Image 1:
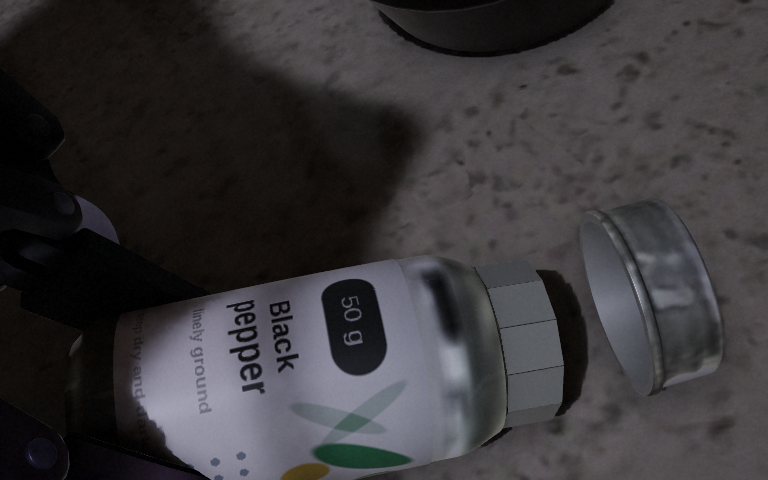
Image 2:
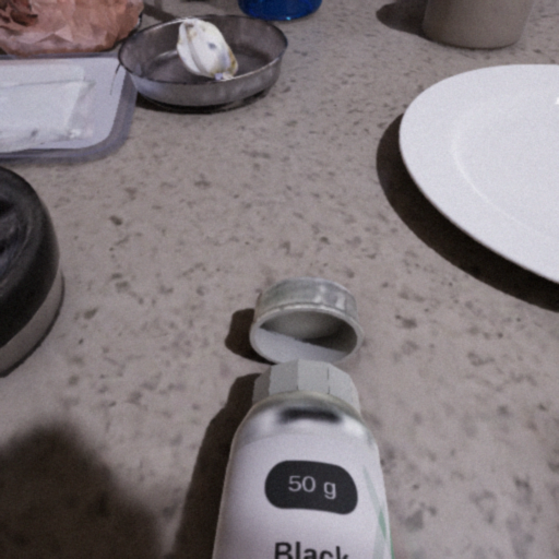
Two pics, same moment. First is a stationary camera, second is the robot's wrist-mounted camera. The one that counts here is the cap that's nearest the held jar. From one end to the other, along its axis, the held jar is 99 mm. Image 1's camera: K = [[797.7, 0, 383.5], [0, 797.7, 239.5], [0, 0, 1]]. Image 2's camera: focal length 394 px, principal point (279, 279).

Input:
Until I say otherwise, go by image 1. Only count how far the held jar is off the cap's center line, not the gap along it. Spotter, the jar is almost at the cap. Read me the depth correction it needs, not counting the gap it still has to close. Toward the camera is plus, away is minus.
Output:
+4.5 mm
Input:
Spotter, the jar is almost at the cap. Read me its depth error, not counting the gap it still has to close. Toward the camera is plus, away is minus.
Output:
-4.5 mm
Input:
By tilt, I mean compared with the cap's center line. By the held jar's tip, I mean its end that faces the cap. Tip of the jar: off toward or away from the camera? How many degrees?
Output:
Away, 9.8°
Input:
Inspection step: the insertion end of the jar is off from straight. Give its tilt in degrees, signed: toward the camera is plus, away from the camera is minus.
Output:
-9.8°
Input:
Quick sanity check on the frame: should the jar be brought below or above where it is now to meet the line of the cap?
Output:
Above
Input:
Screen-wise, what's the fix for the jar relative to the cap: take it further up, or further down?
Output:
Take it further up on the screen.
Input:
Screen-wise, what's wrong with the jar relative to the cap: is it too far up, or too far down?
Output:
It's too far down on the screen.
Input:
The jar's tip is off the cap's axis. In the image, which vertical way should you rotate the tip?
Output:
Up
